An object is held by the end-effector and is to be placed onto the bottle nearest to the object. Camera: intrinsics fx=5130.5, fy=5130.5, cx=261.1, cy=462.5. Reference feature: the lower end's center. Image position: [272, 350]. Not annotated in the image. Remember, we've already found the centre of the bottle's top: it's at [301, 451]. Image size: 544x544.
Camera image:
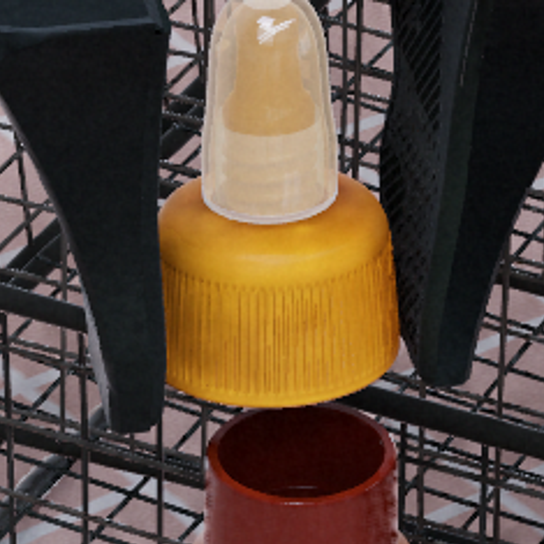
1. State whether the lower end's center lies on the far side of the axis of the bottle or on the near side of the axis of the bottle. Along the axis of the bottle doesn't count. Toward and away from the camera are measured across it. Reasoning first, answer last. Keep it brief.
Lower end at [272, 350], bottle at [301, 451]
Gap along the axis ≈ 12.3 mm
Pushed straight on, it lands at [273, 431]
Its miss has a component of 20.3 px to the far side
Scale that way ≈ 4.29 px/mm
Offset = 20.3 / 4.29 = 4.7 mm
Answer: far side
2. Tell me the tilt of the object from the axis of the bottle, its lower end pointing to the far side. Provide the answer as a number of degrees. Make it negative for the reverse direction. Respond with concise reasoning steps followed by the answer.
Lower end at [272, 350]
30 mm back along its center line: [266, 135]
If it were straight, that would be at [270, 145]
The difference has a component of 10.4 px to the far side
At about 4.04 px/mm, that's 10.4 / 4.04 = 2.6 mm
Its upper end leans asin(2.6 / 30) = 5° that way, so its lower end points to the near side
Answer: -5
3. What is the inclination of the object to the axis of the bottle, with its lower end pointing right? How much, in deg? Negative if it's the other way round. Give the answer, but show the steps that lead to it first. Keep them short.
Lower end at [272, 350]
30 mm back along its center line: [266, 135]
If it were straight, that would be at [270, 145]
The difference has a component of 3.6 px left
At about 8.06 px/mm, that's 3.6 / 8.06 = 0.4 mm
Its upper end leans asin(0.4 / 30) = 1° that way, so its lower end points right
Answer: 1
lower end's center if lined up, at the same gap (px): [300, 369]
